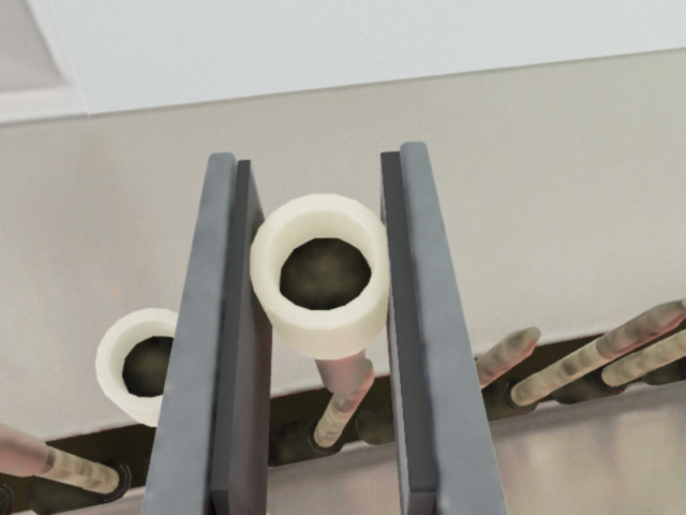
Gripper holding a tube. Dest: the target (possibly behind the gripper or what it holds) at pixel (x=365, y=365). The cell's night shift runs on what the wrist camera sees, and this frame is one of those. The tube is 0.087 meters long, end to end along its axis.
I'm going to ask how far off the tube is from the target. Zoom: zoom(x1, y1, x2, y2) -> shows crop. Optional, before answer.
zoom(290, 320, 400, 430)
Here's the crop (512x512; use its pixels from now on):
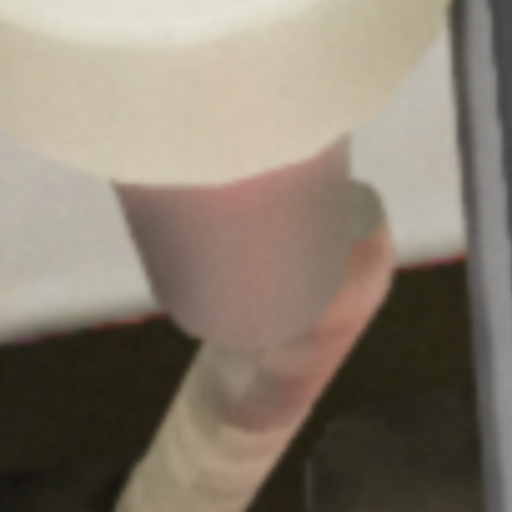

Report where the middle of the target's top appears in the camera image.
[352, 210]

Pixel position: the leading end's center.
[246, 245]

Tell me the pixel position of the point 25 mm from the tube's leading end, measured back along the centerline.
[227, 149]

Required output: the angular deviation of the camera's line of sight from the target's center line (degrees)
15 deg

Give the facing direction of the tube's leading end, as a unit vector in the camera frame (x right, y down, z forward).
[0.04, 0.36, 0.93]

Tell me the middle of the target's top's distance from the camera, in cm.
18.5 cm

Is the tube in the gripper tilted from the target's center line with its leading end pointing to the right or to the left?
Right

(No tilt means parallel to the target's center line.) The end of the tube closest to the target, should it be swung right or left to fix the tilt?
It should be swung left.

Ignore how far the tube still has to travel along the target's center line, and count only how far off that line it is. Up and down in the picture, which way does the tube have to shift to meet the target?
Up

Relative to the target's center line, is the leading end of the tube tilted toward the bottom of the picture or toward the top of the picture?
Up

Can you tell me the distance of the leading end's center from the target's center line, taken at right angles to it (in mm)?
7.6 mm
